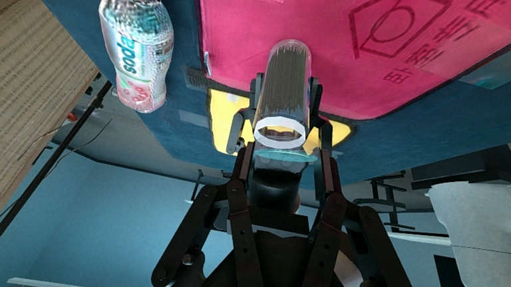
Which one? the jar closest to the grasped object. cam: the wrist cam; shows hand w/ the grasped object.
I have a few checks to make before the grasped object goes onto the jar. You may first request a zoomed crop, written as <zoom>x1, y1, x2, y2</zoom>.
<zoom>220, 80, 340, 200</zoom>
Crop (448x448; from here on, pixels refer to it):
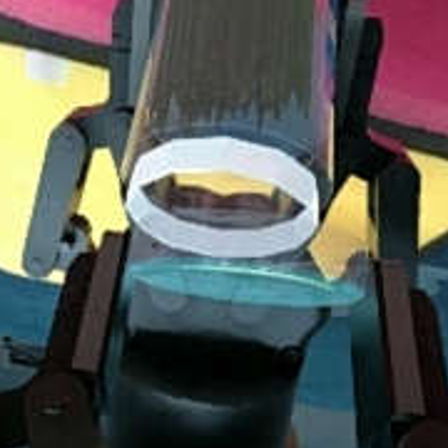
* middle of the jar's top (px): (218, 218)
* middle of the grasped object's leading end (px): (247, 239)
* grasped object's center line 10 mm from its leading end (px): (243, 280)
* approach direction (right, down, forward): [0.17, -0.89, 0.42]
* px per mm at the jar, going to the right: 4.0
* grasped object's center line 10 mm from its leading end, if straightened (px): (242, 277)
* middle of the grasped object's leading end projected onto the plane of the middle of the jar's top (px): (249, 213)
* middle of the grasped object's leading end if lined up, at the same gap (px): (215, 243)
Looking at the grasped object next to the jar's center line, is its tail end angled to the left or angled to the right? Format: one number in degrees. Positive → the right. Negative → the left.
1.1
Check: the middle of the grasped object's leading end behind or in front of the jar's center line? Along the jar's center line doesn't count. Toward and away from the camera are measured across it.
in front
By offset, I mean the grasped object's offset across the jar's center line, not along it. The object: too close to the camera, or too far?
Too close
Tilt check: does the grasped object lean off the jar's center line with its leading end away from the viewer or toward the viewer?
toward
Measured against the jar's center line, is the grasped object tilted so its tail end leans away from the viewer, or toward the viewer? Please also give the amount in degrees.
away, 13.9°
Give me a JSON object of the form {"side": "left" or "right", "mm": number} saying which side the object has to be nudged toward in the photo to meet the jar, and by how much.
{"side": "left", "mm": 7.4}
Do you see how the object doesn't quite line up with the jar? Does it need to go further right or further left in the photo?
It needs to go further left.
